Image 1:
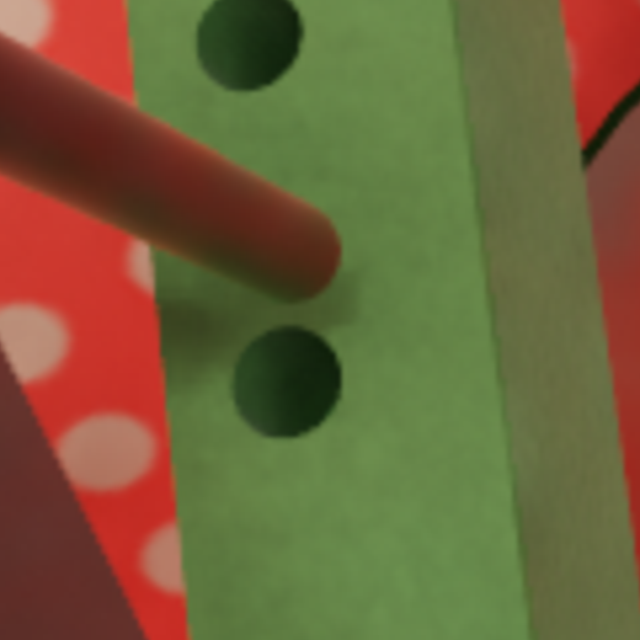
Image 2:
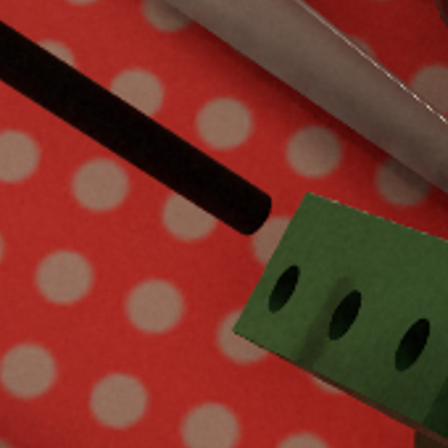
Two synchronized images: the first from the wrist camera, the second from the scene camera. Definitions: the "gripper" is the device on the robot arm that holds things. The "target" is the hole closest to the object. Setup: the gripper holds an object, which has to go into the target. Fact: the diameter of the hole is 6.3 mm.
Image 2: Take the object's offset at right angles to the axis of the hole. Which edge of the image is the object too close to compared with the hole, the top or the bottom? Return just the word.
top
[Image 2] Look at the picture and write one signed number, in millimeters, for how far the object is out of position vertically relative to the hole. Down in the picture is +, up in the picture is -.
-5.0 mm
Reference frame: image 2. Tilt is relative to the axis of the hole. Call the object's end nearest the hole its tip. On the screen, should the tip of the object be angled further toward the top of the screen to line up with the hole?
Yes
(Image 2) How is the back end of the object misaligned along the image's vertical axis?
Tilted up
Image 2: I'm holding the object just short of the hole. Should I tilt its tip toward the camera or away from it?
Toward the camera.
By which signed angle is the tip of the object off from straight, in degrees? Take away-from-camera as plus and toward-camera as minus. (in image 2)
+8°
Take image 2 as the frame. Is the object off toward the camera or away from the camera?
away from the camera
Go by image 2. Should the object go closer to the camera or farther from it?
Closer
